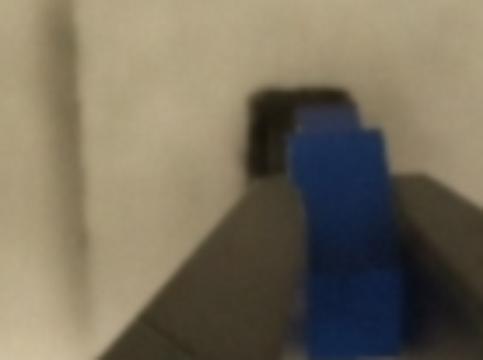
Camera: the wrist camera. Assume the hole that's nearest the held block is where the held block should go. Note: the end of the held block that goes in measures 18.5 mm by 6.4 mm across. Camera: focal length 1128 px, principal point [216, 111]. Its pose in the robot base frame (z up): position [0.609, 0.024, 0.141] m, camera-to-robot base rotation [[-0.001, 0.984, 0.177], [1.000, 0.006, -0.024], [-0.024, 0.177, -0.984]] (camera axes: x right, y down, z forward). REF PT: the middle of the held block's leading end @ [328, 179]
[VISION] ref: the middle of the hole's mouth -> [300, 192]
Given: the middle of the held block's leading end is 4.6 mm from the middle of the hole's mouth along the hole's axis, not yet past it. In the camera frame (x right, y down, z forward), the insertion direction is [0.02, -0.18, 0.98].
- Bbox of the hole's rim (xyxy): [266, 108, 334, 274]
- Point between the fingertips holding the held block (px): [329, 225]
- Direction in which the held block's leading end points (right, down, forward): [0.01, -0.41, 0.91]
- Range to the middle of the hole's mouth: 13.0 cm
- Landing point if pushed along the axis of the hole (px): [325, 170]
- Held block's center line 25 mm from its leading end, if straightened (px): [349, 246]

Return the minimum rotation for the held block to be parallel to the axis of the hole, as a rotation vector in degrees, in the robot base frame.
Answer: [1, -14, 0]

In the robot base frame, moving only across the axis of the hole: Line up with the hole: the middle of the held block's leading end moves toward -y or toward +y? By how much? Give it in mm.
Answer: -y, 2.8 mm

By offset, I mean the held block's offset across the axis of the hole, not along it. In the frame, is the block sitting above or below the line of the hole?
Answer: Above

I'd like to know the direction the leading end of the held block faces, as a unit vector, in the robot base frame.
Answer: [-0.24, -0.01, -0.97]

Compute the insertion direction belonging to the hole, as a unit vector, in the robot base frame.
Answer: [0.00, 0.00, -1.00]

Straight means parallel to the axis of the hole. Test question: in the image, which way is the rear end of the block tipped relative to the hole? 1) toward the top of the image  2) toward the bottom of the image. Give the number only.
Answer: 2

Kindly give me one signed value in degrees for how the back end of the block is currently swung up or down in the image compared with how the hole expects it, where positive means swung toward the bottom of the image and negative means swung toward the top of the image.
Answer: +14.0°

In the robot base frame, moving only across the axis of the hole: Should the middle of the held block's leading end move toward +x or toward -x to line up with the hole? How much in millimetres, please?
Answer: +x, 2.7 mm

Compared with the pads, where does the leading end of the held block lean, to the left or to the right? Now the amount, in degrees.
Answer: Right, 0.4°

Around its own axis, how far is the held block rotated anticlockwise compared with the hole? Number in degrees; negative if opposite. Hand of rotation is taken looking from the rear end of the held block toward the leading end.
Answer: 1.6
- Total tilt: 14.0°
